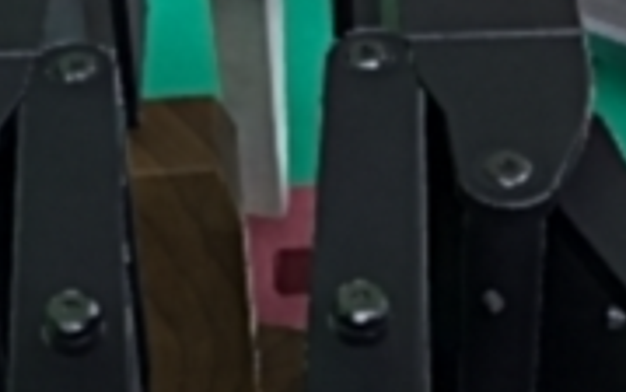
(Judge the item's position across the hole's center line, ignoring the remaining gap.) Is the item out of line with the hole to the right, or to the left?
left
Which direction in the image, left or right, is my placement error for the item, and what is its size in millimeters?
Left, 6.0 mm
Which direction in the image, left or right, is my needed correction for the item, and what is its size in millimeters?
Right, 6.0 mm
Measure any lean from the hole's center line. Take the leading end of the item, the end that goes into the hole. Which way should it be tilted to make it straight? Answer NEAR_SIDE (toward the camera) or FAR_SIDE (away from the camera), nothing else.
NEAR_SIDE
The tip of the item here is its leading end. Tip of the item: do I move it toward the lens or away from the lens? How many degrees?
Toward the lens, 9.6°
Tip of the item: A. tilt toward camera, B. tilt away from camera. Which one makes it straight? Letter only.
A
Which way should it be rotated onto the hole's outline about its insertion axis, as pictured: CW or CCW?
CCW
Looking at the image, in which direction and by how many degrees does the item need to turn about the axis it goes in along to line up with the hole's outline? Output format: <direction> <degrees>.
counterclockwise 12.4
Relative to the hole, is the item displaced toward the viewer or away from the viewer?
Away from the viewer
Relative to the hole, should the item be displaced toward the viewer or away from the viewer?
Toward the viewer
